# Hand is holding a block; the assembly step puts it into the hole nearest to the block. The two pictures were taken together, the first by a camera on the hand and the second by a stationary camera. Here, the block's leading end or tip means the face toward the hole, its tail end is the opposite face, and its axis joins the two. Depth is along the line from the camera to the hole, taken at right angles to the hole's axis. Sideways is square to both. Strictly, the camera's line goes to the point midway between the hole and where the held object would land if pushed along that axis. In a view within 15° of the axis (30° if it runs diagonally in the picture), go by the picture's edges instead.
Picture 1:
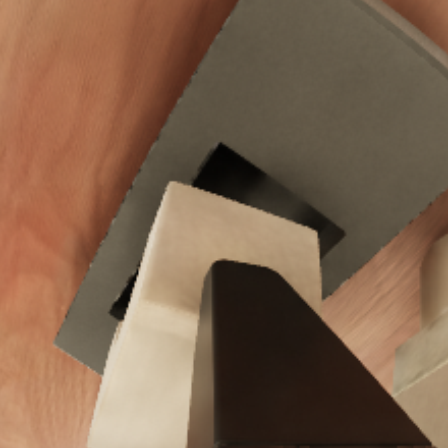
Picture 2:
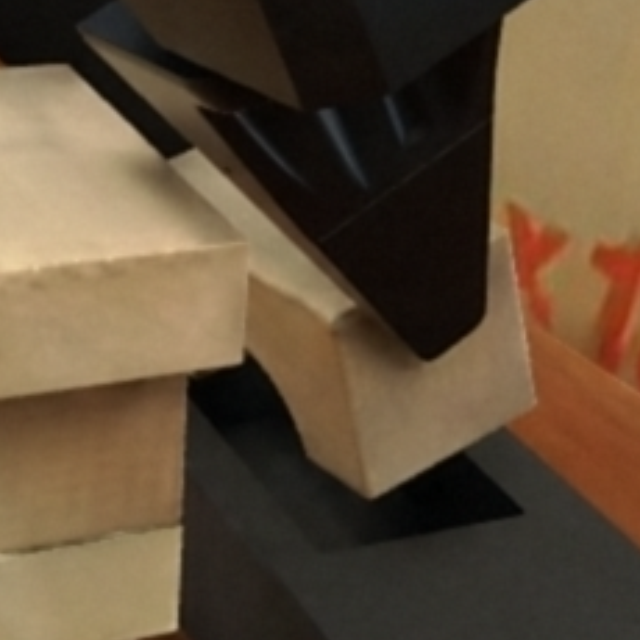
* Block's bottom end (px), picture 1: (195, 300)
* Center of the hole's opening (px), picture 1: (208, 278)
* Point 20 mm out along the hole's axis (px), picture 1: (178, 335)
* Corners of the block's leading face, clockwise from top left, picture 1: (170, 177), (318, 229), (211, 379), (109, 350)
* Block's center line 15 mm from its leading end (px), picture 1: (186, 355)
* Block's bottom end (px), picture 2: (331, 376)
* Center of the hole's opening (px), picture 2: (326, 426)
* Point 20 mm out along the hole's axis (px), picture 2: (335, 305)
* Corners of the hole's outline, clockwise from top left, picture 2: (150, 350), (331, 325), (528, 514), (320, 554)
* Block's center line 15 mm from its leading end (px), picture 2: (313, 289)
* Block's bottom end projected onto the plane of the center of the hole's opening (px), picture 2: (327, 426)
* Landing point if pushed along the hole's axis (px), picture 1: (207, 278)

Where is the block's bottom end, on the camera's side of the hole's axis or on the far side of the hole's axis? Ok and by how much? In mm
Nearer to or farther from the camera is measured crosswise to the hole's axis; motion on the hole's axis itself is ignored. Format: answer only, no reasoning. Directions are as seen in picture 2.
0.2 mm to the far side

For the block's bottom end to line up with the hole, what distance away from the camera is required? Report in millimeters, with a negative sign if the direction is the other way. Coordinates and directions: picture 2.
-0.2

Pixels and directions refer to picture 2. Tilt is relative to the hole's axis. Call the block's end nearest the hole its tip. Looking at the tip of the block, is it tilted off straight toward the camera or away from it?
Away

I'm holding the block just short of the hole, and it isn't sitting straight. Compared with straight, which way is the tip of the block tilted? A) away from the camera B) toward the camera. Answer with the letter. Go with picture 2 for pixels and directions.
A

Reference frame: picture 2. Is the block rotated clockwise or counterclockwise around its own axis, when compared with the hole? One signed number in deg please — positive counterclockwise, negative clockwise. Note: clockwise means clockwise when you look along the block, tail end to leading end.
9

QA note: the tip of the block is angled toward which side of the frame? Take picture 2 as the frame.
Right

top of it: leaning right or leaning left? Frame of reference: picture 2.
left
